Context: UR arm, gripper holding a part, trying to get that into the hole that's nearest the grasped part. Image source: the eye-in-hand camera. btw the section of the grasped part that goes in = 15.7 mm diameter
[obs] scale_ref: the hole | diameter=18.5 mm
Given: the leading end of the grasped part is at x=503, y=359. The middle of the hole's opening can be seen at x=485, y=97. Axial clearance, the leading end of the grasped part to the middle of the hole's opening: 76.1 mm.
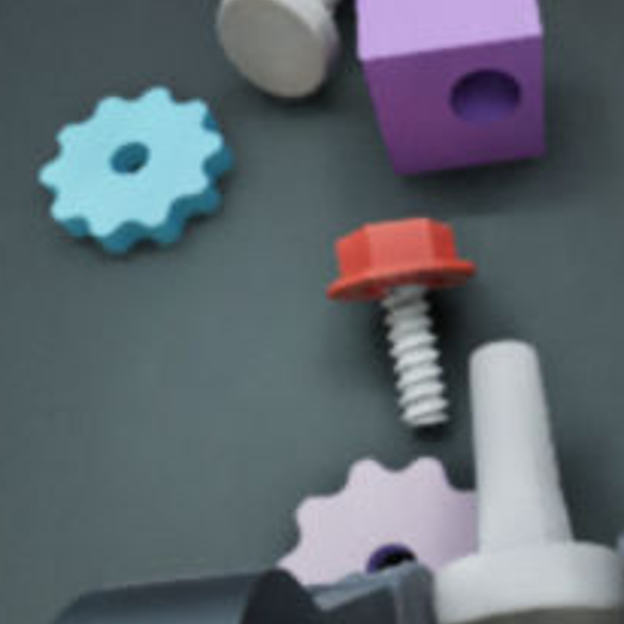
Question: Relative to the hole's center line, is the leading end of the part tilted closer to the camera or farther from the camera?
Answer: Farther

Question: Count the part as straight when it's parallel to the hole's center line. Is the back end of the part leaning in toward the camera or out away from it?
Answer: toward

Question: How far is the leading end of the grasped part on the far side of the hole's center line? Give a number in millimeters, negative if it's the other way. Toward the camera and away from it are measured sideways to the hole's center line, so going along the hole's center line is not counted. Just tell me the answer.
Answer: -4.3

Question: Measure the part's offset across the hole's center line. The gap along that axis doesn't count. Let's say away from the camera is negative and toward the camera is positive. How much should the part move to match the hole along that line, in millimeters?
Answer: -4.3 mm
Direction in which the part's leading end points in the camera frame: [-0.09, -0.85, 0.52]
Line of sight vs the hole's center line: 46°
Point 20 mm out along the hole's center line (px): x=493, y=158
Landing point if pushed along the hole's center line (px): x=469, y=87
